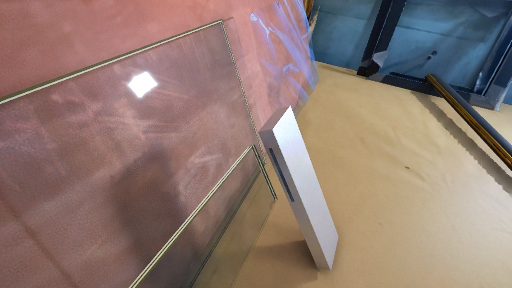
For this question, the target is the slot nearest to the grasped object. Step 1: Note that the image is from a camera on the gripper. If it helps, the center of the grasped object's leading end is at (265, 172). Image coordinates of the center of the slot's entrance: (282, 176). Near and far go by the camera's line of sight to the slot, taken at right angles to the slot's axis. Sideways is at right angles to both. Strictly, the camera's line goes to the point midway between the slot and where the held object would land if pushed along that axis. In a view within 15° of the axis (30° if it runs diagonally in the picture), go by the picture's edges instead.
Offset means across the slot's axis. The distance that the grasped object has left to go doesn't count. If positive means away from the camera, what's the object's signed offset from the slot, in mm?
-3 mm

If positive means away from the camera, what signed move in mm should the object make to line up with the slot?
+3 mm

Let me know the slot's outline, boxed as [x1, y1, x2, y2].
[268, 147, 294, 201]

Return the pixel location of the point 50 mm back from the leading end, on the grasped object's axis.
(234, 221)

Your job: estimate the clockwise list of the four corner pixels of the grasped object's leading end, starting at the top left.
(251, 144), (254, 143), (278, 198), (276, 198)

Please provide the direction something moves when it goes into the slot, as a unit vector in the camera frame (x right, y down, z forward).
[0.41, -0.53, 0.74]

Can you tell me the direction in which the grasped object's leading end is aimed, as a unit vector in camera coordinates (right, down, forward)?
[0.41, -0.51, 0.75]

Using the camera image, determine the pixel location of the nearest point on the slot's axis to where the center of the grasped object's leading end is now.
(278, 183)

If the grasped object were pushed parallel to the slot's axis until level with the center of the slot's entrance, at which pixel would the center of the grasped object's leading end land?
(269, 165)
